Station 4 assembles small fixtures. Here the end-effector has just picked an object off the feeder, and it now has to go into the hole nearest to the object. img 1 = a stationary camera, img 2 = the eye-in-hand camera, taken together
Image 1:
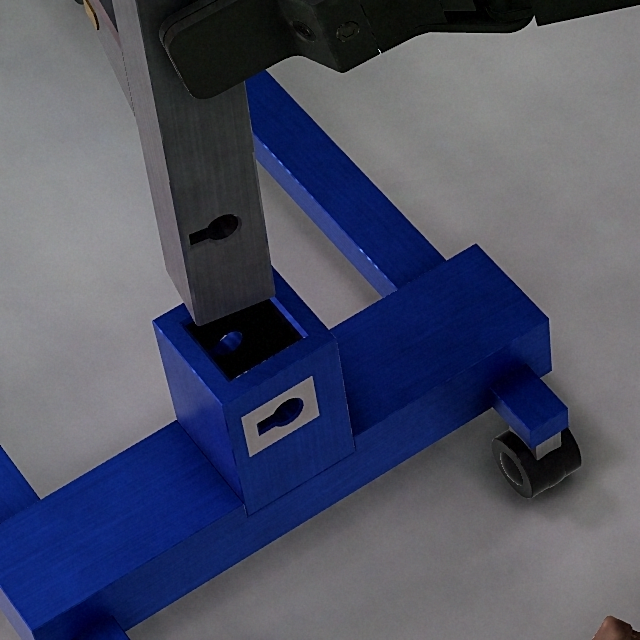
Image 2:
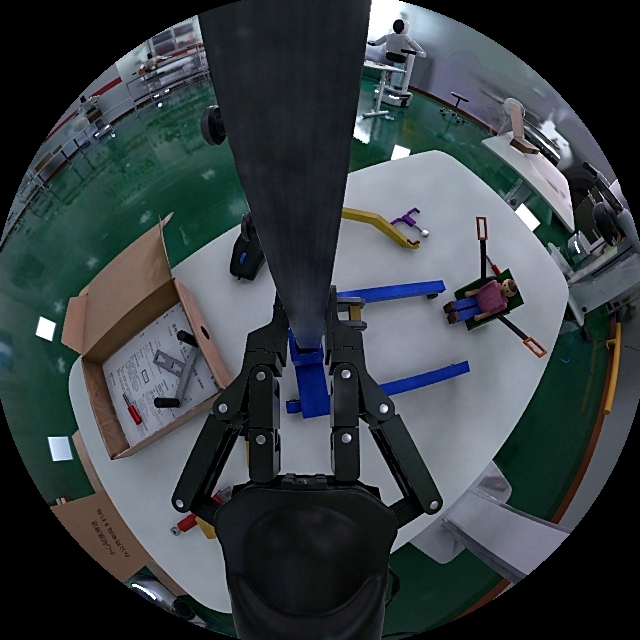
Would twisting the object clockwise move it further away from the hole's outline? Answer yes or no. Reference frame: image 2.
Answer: Yes

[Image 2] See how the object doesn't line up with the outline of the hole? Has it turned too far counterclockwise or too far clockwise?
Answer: clockwise

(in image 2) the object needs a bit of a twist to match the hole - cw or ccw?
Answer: ccw

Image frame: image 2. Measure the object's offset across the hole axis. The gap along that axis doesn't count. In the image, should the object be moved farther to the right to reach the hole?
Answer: No

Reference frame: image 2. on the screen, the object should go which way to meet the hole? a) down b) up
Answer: a
